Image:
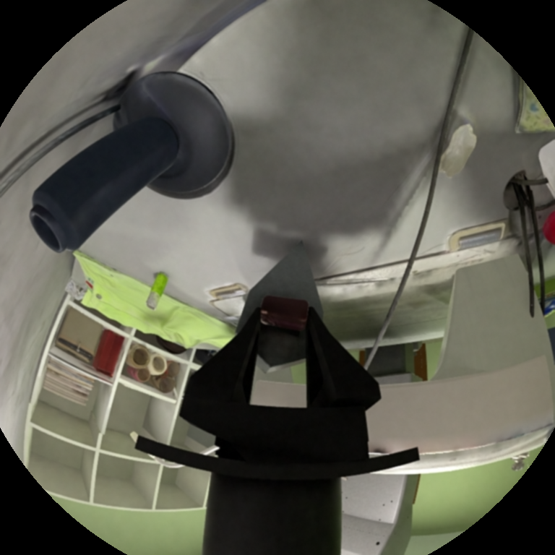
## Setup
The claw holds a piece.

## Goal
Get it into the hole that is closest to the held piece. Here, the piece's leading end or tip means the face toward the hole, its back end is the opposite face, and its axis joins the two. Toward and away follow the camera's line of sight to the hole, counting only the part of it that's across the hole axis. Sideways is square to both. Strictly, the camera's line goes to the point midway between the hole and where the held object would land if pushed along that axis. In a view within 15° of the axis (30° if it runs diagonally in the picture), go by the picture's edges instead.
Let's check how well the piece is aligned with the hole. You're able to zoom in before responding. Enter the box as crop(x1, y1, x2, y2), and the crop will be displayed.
crop(220, 260, 320, 360)
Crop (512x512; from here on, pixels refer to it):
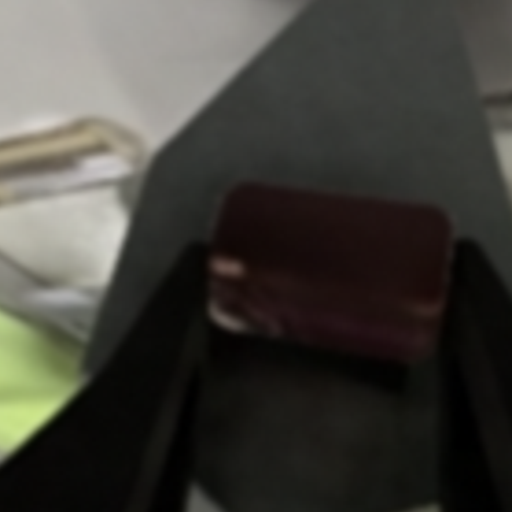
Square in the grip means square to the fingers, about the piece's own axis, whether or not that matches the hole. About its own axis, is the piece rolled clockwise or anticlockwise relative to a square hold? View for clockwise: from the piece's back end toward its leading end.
clockwise
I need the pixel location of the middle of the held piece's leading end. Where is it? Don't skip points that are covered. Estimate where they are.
(327, 303)
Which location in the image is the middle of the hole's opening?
(319, 317)
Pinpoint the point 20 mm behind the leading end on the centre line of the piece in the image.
(314, 243)
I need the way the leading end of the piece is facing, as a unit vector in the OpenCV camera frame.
[0.11, 0.55, 0.83]
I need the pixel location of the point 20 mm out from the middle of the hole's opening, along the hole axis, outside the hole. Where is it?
(348, 264)
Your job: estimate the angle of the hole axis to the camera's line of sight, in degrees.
23°
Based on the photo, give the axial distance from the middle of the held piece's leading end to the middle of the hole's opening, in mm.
5 mm
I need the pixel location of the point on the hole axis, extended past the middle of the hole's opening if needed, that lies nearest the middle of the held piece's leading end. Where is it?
(326, 305)
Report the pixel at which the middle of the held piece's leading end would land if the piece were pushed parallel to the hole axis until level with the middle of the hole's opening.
(320, 315)
